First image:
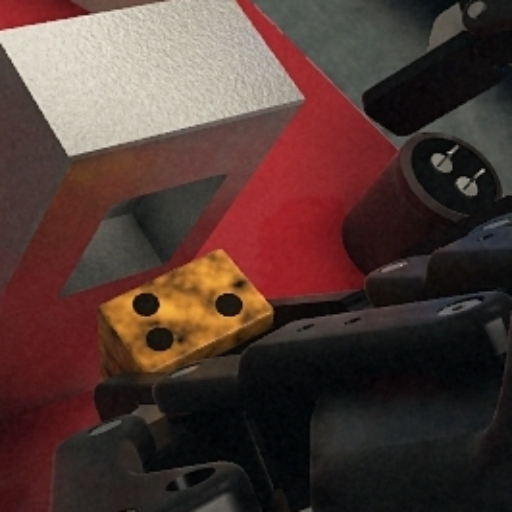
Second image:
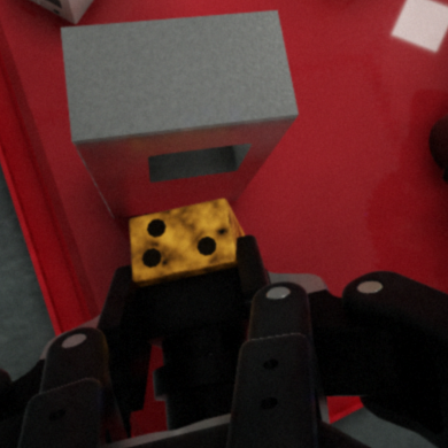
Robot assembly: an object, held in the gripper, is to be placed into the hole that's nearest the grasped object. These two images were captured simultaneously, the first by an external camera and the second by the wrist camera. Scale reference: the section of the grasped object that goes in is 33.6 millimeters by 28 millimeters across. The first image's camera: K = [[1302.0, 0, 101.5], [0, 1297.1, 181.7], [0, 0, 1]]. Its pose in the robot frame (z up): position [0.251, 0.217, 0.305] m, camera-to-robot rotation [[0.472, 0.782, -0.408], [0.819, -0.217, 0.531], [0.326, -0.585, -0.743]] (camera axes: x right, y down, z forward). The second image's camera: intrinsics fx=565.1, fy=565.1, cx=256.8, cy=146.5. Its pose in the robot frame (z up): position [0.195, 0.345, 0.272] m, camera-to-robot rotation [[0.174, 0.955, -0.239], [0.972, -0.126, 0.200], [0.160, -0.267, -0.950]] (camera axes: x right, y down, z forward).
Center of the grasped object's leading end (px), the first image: (158, 326)
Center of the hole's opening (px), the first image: (142, 236)
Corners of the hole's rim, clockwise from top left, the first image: (112, 203), (230, 171), (167, 264), (56, 298)
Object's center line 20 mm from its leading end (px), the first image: (214, 399)
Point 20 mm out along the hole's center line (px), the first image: (191, 317)
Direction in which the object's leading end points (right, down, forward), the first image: [-0.50, -0.63, 0.59]
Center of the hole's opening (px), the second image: (197, 164)
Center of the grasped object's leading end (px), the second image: (191, 226)
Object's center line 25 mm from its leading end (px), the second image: (201, 309)
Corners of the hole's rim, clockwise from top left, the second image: (147, 156), (253, 142), (237, 170), (150, 182)
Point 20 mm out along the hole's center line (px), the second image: (207, 230)
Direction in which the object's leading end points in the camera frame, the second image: [-0.17, -0.87, 0.47]
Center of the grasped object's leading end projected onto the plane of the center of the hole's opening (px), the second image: (183, 170)
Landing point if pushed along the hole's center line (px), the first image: (116, 255)
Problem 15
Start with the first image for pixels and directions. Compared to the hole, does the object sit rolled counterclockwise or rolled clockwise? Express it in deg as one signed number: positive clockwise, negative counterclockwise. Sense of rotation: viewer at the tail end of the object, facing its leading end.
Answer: -15
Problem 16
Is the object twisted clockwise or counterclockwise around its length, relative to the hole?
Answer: Counterclockwise
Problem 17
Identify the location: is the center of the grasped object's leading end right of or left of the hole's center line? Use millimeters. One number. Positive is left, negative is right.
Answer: 6
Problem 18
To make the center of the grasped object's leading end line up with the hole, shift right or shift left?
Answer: Right
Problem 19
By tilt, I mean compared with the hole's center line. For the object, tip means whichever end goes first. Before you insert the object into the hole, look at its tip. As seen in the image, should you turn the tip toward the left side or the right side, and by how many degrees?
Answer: The right side, 6 degrees
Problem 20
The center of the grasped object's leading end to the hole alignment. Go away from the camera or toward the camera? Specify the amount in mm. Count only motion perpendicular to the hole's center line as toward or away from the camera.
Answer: 2 mm toward
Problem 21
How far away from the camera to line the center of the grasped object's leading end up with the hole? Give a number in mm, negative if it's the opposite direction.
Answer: -2
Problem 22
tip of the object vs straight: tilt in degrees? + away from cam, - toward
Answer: +13°
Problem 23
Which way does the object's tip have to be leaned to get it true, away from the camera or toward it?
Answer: Toward
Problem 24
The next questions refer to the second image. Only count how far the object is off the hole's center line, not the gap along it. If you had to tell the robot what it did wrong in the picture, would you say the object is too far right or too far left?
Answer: I'd say it's too far left.
